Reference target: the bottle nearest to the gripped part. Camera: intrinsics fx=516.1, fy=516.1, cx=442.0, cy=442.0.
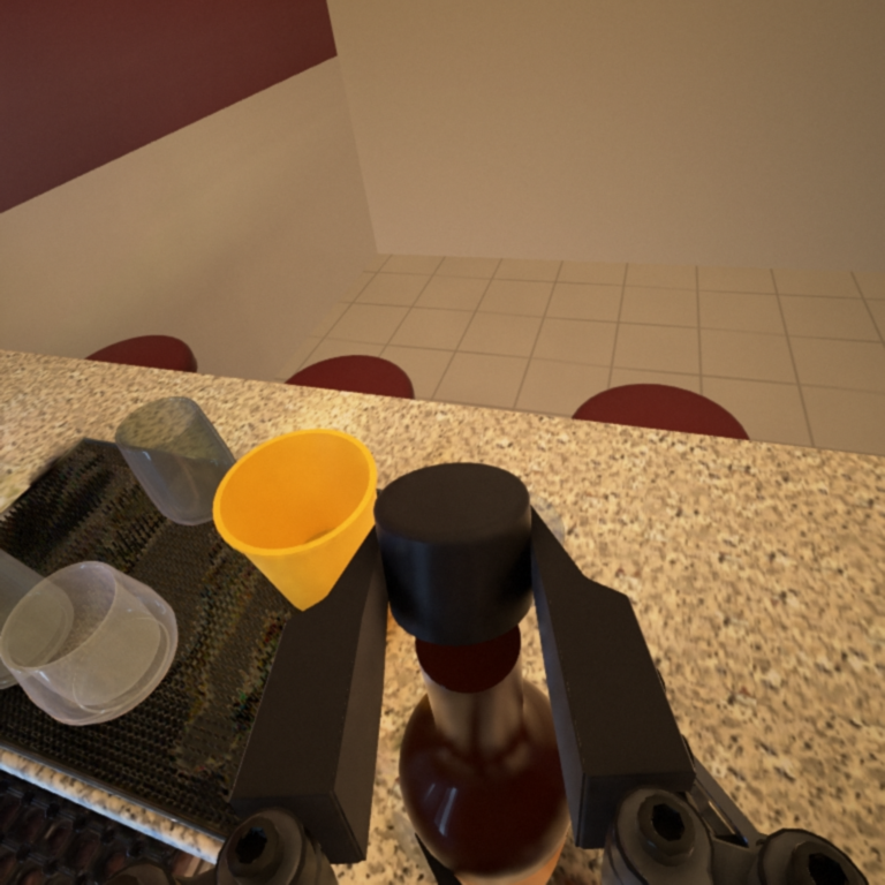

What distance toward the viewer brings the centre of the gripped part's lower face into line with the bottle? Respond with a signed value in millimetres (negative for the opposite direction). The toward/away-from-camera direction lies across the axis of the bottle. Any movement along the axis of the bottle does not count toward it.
-4.1
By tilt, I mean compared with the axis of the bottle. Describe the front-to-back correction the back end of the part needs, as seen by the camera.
Leaning toward the camera
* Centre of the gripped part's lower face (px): (460, 591)
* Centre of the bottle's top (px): (467, 636)
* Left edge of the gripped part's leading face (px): (388, 600)
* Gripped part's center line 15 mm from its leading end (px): (454, 532)
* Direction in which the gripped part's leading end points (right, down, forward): [0.10, 0.92, 0.39]
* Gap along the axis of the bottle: 30.3 mm
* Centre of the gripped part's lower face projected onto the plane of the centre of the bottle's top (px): (470, 651)
